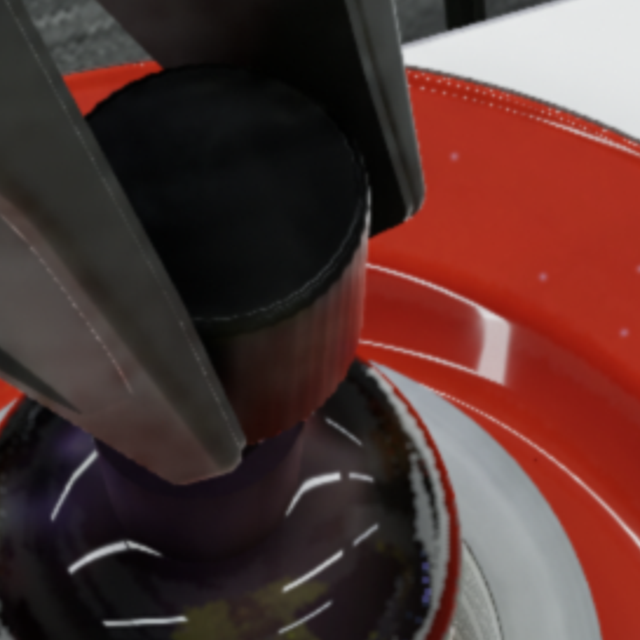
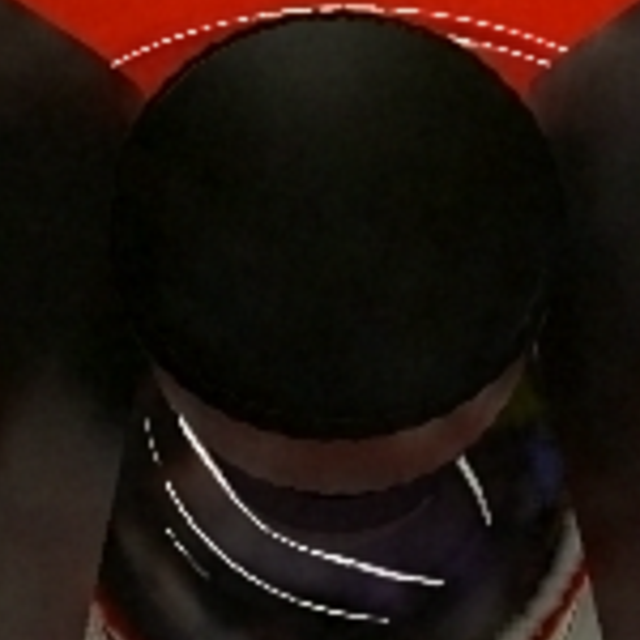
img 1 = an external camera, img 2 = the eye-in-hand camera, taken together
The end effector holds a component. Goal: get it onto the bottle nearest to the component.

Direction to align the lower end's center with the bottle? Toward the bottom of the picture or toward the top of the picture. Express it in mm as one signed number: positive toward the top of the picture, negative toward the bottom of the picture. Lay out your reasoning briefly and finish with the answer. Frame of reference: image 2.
Lower end at [338, 304], bottle at [335, 400]
Gap along the axis ≈ 19.2 mm
Pushed straight on, it lands at [335, 367]
Its miss has a component of 32.9 px toward the top of the picture
Scale that way ≈ 11.94 px/mm
Offset = 32.9 / 11.94 = 2.8 mm
Final answer: -2.8
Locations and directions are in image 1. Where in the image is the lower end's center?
[212, 315]
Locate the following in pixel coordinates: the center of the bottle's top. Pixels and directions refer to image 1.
[195, 395]
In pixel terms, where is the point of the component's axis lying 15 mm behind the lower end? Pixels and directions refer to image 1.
[209, 226]
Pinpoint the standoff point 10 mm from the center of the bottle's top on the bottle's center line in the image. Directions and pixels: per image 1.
[191, 348]
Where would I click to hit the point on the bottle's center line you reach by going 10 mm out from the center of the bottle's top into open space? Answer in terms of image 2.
[337, 373]
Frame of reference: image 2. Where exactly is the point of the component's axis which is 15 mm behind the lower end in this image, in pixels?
[338, 235]
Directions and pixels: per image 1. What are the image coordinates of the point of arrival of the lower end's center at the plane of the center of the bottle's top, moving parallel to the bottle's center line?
[218, 409]
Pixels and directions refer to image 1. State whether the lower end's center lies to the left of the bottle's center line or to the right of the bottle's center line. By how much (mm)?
2.2 mm right
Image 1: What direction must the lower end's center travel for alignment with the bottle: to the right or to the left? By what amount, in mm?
2.2 mm left
